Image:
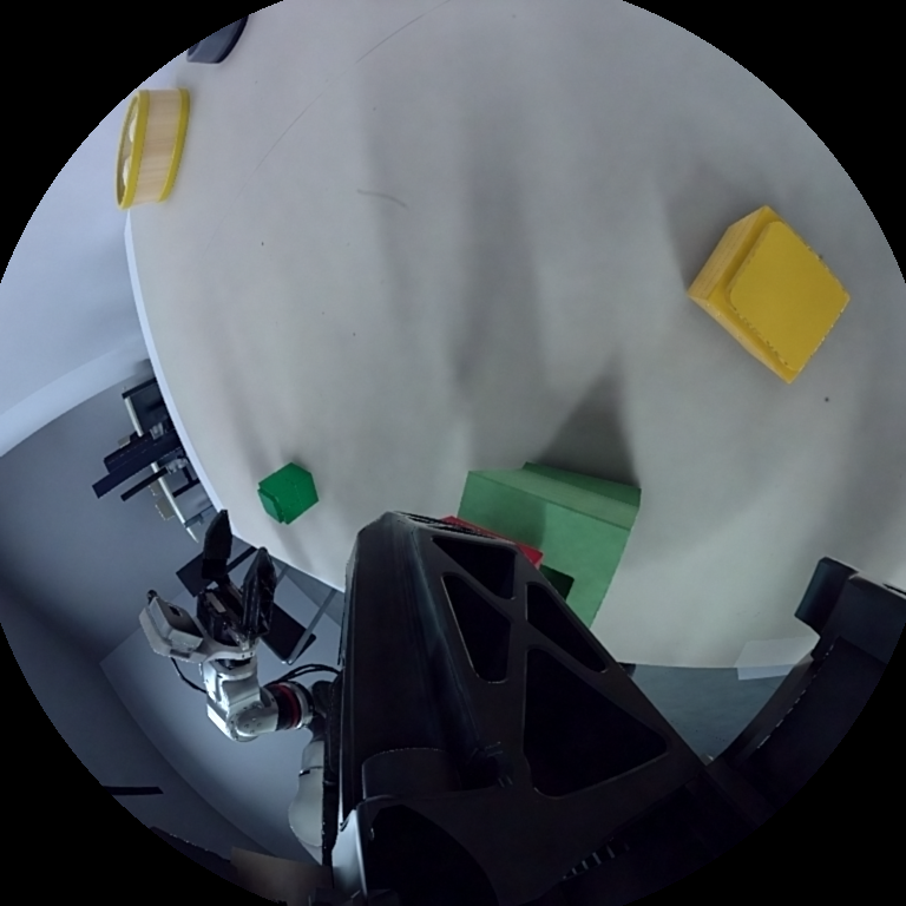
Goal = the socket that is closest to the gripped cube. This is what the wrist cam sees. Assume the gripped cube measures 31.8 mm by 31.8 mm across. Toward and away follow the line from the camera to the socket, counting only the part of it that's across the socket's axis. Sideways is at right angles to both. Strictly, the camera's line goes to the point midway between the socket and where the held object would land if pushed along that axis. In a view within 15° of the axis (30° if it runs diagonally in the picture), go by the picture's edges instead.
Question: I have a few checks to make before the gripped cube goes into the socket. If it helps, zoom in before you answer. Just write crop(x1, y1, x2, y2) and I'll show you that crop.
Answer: crop(380, 460, 700, 780)
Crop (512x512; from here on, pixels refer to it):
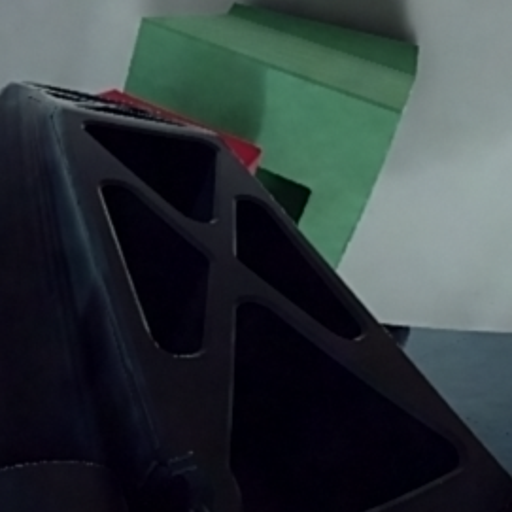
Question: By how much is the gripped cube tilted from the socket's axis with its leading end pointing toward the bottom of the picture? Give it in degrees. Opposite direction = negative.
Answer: -5
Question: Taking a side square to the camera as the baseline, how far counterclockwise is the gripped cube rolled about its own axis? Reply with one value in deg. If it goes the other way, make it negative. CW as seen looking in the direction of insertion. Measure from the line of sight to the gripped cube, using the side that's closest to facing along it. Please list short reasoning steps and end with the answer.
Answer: Across its leading end, its midline runs from (93, 158) to (235, 223)
Square to the camera, that would run from (111, 127) to (210, 252)
So it's rolled about 31° counterclockwise
Answer: 31
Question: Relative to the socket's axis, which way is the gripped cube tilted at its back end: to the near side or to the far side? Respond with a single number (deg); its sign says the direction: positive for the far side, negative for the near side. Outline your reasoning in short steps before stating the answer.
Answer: Leading end at (160, 190)
10 mm back along its center line: (137, 207)
If it were straight, that would be at (132, 206)
The difference has a component of 3.0 px to the near side
At about 4.37 px/mm, that's 3.0 / 4.37 = 0.7 mm
Its back end leans asin(0.7 / 10) = 4° that way, so its leading end points to the far side
Answer: -4
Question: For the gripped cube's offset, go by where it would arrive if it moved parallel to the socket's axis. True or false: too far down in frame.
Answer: False
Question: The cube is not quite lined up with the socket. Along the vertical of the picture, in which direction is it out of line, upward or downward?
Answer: Upward
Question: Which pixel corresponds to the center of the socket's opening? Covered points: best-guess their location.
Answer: (205, 227)
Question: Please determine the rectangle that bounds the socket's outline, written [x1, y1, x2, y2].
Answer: [117, 120, 313, 327]
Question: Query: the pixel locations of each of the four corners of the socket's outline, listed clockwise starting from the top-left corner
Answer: (157, 120), (313, 189), (250, 327), (117, 253)
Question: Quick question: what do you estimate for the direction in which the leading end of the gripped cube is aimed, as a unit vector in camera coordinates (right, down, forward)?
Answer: [0.48, 0.01, 0.88]
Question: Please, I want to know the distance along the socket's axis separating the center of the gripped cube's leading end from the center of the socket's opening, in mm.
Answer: 6.9 mm
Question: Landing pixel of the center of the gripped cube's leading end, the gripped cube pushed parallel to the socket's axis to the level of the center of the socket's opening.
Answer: (177, 180)
